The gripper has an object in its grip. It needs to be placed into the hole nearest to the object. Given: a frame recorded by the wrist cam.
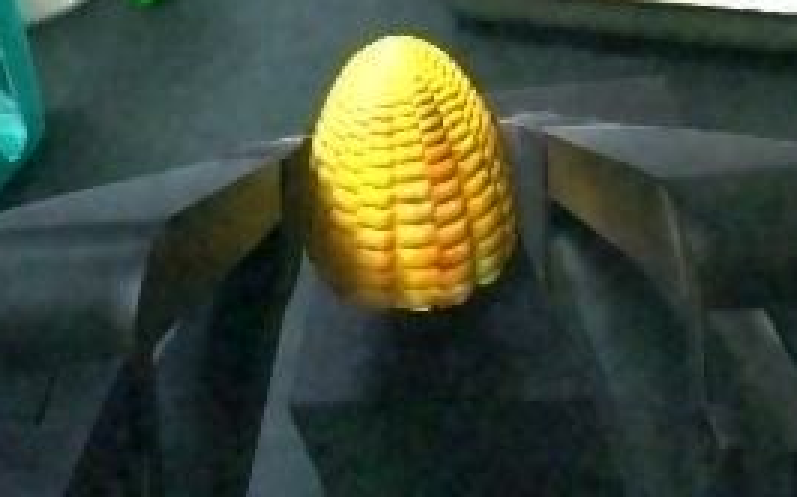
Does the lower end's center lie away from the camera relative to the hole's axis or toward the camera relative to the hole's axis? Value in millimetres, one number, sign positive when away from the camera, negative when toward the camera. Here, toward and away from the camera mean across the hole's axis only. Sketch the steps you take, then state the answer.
Lower end at (411, 228), hole at (523, 246)
Gap along the axis ≈ 23.9 mm
Pushed straight in, it lands at (434, 312)
Its miss has a component of 43.2 px toward the camera
Scale that way ≈ 4.44 px/mm
Offset = 43.2 / 4.44 = 9.7 mm
=> -9.7
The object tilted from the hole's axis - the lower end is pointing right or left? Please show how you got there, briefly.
Lower end at (411, 228)
30 mm back along its center line: (398, 84)
If it were straight, that would be at (377, 104)
The difference has a component of 23.7 px right
At about 5.81 px/mm, that's 23.7 / 5.81 = 4.1 mm
Its upper end leans asin(4.1 / 30) = 8° that way, so its lower end points left
=> left
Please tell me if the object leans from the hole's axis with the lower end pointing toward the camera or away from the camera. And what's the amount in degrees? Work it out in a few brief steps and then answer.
If it were straight, the object would be seen about 41° from end-on
It's seen about 50° from end-on
Its upper end leans 50 - 41 = 9° away from the camera, so its lower end points toward the camera
=> toward, 9 degrees
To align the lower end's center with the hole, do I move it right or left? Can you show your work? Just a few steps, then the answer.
Lower end at (411, 228), hole at (523, 246)
Gap along the axis ≈ 23.9 mm
Pushed straight in, it lands at (434, 312)
Its miss has a component of 100.8 px left
Scale that way ≈ 4.82 px/mm
Offset = 100.8 / 4.82 = 20.9 mm
=> right
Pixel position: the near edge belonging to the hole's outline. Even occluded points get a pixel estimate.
(553, 344)
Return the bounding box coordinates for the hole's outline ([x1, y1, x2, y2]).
[426, 170, 626, 345]
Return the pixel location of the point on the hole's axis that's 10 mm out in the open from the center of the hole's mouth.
(516, 213)
